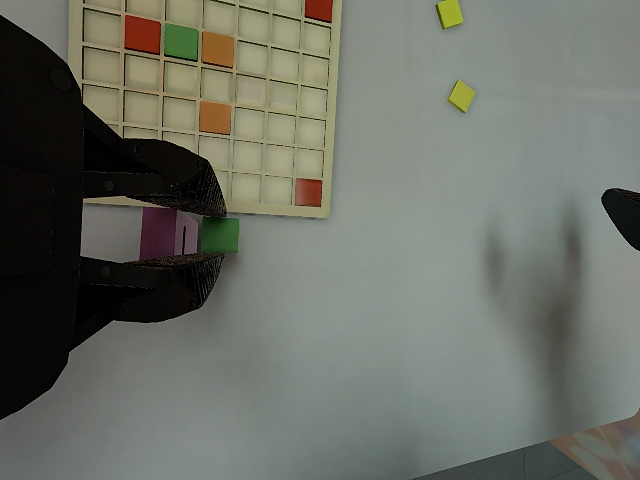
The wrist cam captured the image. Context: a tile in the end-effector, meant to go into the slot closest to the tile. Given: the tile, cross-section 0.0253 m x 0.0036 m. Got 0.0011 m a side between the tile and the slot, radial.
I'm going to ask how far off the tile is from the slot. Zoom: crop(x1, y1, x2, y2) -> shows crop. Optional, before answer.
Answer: crop(130, 150, 260, 280)
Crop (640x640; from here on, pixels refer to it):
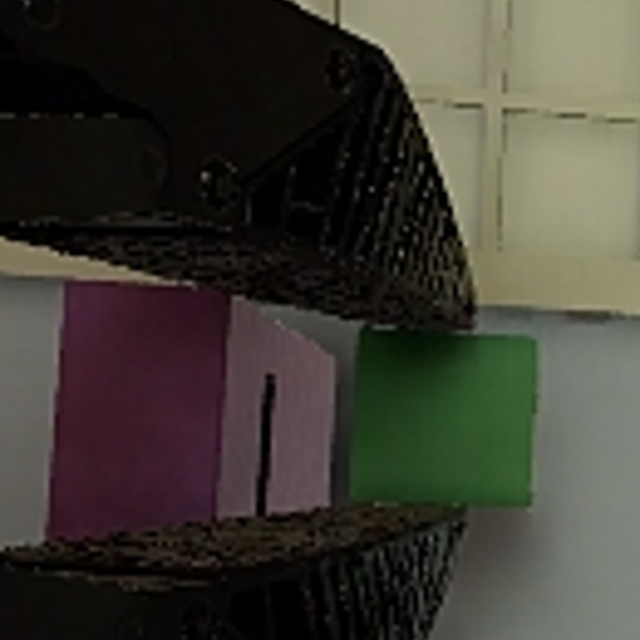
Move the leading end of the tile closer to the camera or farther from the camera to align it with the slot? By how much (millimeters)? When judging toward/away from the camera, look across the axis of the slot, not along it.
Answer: Unclear from this view: probably between 1.0 mm farther and 14.0 mm farther. I'd look again from closer, or from another side.
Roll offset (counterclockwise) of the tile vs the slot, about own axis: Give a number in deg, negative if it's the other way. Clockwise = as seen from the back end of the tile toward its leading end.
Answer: 5
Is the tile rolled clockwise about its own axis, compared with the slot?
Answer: No
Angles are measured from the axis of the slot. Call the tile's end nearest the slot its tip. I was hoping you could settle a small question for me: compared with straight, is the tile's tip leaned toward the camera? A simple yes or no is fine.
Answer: No
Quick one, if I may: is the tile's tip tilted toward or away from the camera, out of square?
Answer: Away
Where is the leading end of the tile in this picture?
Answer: (356, 413)
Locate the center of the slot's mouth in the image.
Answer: (263, 475)
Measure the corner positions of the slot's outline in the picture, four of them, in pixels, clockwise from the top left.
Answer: (264, 380), (274, 384), (262, 568), (252, 569)
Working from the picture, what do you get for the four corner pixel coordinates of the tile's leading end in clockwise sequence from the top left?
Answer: (357, 326), (364, 327), (356, 498), (349, 500)
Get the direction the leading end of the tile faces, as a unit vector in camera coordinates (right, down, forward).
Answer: [-0.99, -0.05, -0.16]
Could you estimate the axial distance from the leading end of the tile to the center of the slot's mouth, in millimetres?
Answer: 13.3 mm
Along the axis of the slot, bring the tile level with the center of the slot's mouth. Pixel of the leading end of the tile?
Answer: (258, 408)
